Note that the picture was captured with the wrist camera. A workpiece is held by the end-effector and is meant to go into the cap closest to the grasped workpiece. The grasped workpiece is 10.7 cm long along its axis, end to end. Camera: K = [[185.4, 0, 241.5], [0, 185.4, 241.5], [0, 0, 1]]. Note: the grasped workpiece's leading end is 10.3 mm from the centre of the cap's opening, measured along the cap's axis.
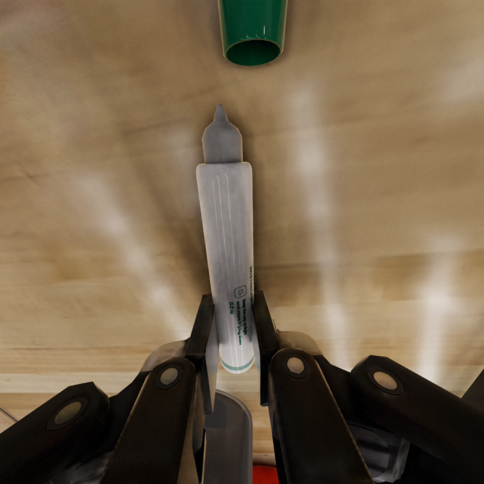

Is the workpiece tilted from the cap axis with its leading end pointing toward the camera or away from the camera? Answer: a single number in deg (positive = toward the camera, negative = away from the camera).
-1
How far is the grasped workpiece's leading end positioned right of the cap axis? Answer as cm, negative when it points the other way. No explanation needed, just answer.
-0.94
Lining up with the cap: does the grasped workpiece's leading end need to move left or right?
Right
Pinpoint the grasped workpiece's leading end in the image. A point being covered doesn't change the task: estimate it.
x=219, y=104
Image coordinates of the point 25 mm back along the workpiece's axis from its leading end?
x=226, y=195
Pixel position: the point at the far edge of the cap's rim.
x=251, y=65
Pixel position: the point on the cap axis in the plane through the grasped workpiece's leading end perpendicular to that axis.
x=253, y=103
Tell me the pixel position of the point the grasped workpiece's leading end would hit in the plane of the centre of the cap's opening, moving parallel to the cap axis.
x=216, y=54
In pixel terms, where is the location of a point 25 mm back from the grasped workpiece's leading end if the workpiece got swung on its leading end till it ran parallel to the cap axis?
x=226, y=195
